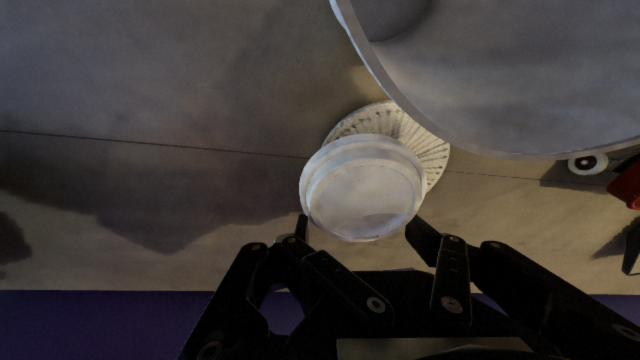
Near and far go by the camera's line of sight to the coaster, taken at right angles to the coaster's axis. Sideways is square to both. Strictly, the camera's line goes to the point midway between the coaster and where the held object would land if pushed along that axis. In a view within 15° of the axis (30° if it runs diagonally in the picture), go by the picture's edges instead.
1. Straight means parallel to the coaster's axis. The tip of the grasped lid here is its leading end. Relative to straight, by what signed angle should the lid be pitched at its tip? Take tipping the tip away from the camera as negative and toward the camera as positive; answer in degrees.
+2°
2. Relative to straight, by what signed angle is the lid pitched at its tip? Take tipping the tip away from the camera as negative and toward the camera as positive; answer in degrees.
-2°
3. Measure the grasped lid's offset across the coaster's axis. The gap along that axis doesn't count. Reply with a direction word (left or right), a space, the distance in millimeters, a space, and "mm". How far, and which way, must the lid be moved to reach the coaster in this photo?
right 21.9 mm
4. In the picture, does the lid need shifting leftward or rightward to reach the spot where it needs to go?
It needs shifting rightward.
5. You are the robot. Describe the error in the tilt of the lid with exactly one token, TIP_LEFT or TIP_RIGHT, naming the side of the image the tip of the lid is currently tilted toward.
TIP_RIGHT
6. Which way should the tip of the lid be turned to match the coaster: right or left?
Left
